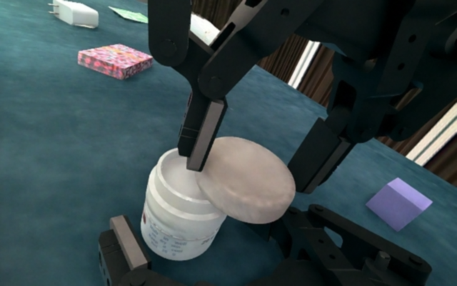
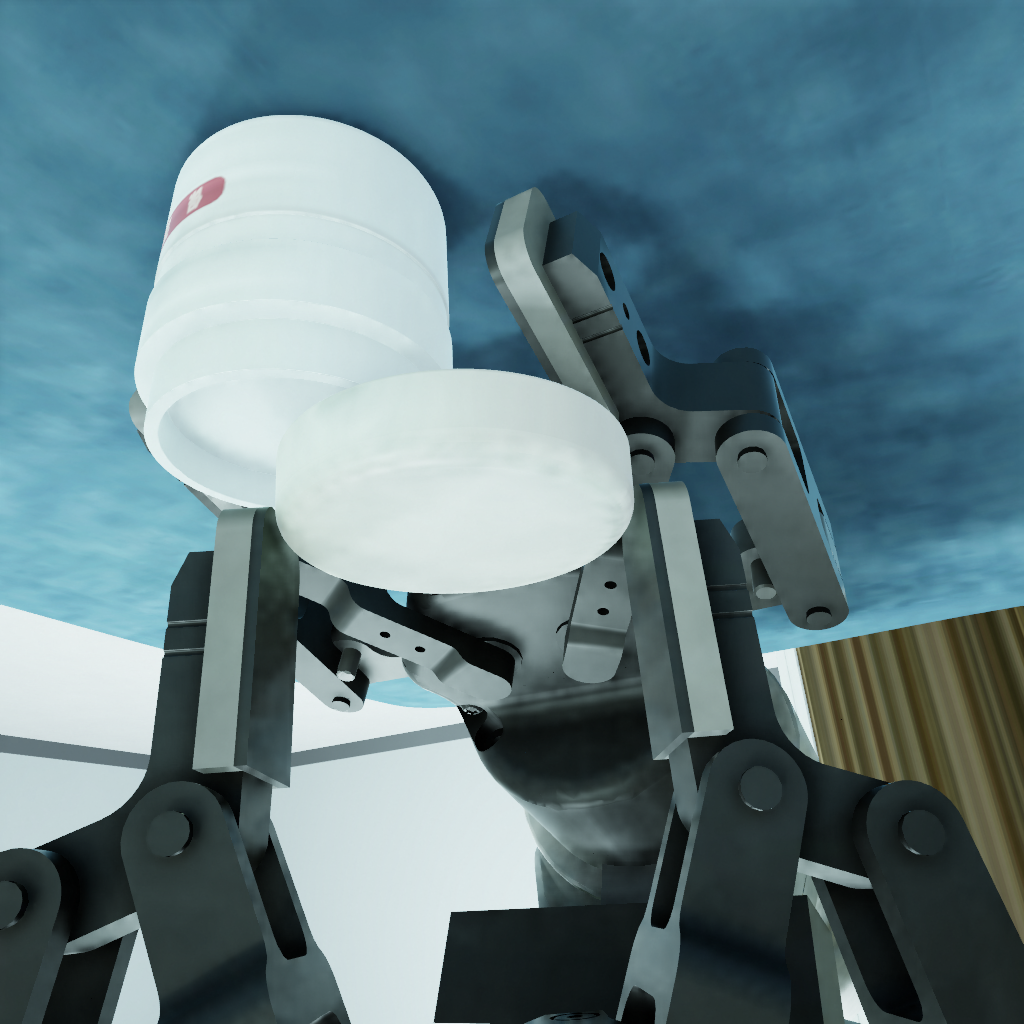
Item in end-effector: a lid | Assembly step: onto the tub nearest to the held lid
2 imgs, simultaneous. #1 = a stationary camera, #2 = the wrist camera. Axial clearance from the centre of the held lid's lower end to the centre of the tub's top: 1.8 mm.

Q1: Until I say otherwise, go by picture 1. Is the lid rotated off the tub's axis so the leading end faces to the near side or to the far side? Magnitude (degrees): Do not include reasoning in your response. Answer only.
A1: 0.6 degrees to the far side

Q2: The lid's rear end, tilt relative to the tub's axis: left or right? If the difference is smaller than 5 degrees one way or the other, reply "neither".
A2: neither

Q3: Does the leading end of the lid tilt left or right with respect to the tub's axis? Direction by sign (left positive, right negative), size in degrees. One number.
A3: +1.1

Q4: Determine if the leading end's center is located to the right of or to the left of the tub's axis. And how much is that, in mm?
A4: 24.4 mm right

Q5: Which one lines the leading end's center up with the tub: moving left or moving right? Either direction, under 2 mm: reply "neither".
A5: left
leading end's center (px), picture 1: (242, 181)
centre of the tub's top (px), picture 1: (198, 171)
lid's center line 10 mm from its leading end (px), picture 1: (249, 168)
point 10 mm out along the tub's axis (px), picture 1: (203, 157)
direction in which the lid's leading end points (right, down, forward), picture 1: [-0.34, 0.79, 0.51]
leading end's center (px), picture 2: (456, 468)
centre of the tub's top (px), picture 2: (296, 453)
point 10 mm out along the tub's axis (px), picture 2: (291, 510)
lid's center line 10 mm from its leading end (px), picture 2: (458, 525)
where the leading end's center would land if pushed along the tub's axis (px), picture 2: (455, 458)
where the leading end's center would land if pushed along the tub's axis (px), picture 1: (241, 183)

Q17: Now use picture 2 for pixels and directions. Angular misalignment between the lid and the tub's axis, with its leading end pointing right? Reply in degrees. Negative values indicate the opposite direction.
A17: -1.0

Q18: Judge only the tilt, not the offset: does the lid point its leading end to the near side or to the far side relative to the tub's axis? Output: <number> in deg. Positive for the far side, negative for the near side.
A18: -0.8

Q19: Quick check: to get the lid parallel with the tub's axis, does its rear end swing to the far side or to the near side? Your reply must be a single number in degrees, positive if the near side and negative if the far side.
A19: +0.8
